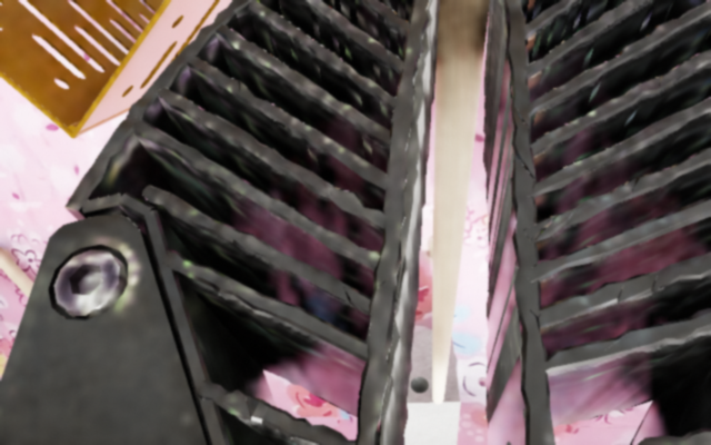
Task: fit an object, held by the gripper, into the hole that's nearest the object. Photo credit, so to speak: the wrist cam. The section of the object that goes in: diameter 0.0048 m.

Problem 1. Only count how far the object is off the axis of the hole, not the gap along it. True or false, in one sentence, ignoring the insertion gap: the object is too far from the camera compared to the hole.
False, it is not too far from the camera.

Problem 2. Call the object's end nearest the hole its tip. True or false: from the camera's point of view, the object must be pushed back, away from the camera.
True

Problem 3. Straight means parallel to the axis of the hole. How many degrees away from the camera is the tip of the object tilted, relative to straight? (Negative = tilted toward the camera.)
13°

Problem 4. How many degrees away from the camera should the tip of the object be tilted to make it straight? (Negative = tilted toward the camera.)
-13°

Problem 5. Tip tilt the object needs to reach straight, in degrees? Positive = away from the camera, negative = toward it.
-13°

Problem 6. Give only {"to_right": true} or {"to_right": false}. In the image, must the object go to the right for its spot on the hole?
{"to_right": false}
